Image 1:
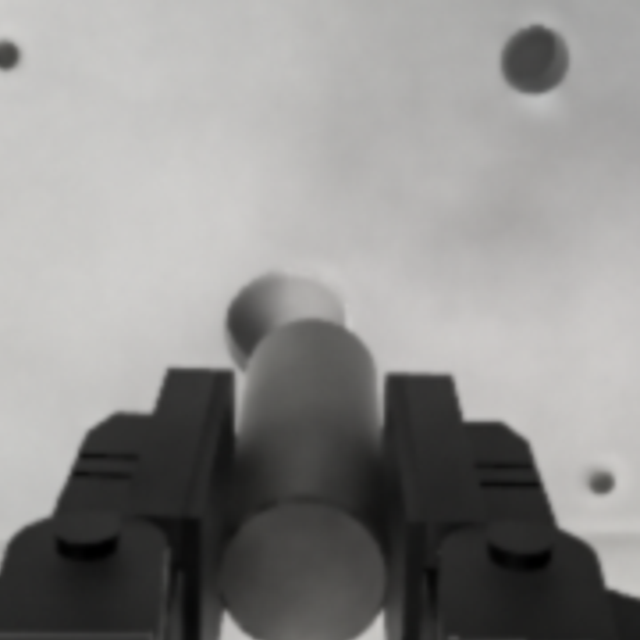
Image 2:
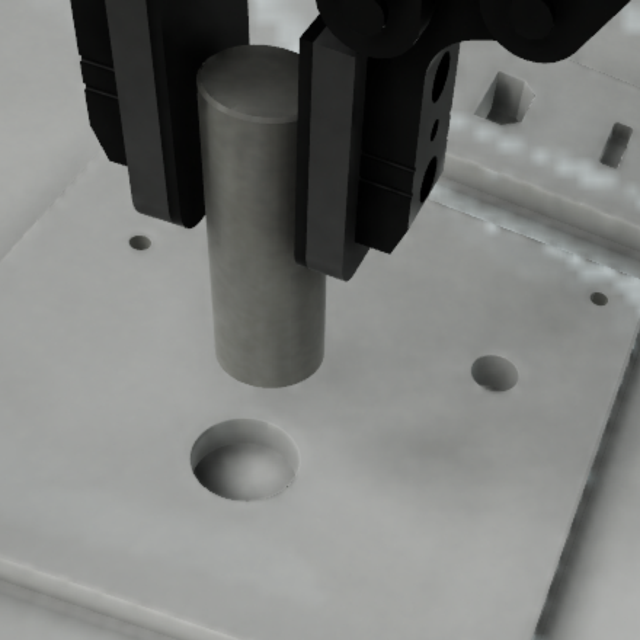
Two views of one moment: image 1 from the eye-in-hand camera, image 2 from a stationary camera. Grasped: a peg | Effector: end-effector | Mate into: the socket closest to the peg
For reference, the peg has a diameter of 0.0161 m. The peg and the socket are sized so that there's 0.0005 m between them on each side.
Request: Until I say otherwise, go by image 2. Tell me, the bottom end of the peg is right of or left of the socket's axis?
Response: right
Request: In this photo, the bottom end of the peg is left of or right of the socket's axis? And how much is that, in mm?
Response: 2.9 mm right
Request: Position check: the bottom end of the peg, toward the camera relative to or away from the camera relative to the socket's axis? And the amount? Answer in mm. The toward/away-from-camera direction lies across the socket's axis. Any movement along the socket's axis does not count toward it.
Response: 1.9 mm away
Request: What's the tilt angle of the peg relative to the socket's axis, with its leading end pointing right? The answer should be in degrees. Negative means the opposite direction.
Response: 3
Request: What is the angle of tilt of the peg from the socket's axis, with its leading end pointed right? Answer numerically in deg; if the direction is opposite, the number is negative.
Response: 3
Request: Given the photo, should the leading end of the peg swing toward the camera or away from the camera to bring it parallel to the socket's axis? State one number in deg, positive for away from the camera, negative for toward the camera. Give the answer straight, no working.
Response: 2
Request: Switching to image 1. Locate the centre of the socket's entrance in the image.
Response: [287, 330]
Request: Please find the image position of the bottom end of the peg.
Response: [311, 380]
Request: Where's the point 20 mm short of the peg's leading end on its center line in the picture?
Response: [308, 446]
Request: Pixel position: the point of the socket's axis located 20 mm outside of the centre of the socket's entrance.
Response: [293, 385]
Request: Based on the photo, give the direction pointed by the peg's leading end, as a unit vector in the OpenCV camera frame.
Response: [0.01, -0.29, 0.96]
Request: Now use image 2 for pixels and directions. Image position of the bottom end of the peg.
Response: [270, 351]
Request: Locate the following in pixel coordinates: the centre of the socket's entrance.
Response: [245, 458]
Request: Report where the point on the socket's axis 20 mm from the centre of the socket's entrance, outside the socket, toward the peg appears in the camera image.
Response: [248, 382]
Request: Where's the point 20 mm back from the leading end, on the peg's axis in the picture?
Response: [268, 255]
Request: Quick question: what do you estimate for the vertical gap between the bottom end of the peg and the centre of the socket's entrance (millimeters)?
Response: 25.5
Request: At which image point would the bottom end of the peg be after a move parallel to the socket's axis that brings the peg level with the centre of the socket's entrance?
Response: [264, 450]
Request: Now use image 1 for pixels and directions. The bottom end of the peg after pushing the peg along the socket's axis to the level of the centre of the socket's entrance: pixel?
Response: [302, 310]
